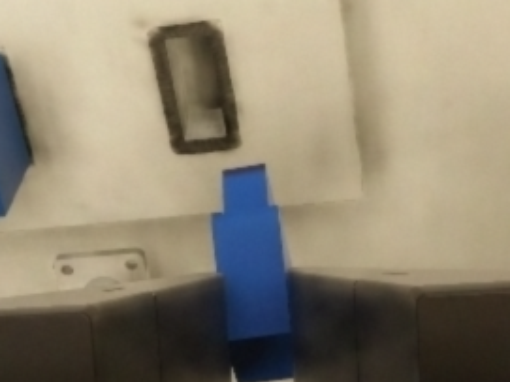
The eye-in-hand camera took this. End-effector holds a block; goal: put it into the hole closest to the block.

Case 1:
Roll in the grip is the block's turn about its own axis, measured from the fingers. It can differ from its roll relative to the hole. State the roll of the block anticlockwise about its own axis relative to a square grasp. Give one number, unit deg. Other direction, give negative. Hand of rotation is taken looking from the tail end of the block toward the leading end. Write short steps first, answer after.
Across its leading end, its midline runs from (234, 213) to (275, 206)
Square in the fingers, that would run from (233, 211) to (275, 208)
So it's rolled about 8° anticlockwise
Answer: +8
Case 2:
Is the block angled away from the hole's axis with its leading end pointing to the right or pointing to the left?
left
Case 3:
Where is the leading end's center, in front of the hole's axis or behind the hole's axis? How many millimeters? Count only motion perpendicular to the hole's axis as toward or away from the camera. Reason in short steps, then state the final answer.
Leading end at (254, 209), hole at (195, 89)
Gap along the axis ≈ 17.0 mm
Pushed straight in, it lands at (259, 150)
Its miss has a component of 51.5 px away from the viewer
Scale that way ≈ 5.25 px/mm
Offset = 51.5 / 5.25 = 9.8 mm
Answer: behind, 9.8 mm
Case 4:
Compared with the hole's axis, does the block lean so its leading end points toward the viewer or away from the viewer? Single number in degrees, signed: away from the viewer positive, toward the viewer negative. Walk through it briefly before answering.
Leading end at (254, 209)
20 mm back along its center line: (261, 318)
If it were straight, that would be at (248, 296)
The difference has a component of 22.1 px away from the viewer
At about 5.91 px/mm, that's 22.1 / 5.91 = 3.7 mm
Its tail end leans asin(3.7 / 20) = 11° that way, so its leading end points toward the viewer
Answer: -11
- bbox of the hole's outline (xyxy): [162, 34, 227, 143]
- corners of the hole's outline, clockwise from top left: (162, 39), (208, 34), (227, 138), (183, 143)
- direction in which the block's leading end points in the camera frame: [-0.02, -0.57, 0.82]
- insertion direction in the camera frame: [0.07, -0.40, 0.92]
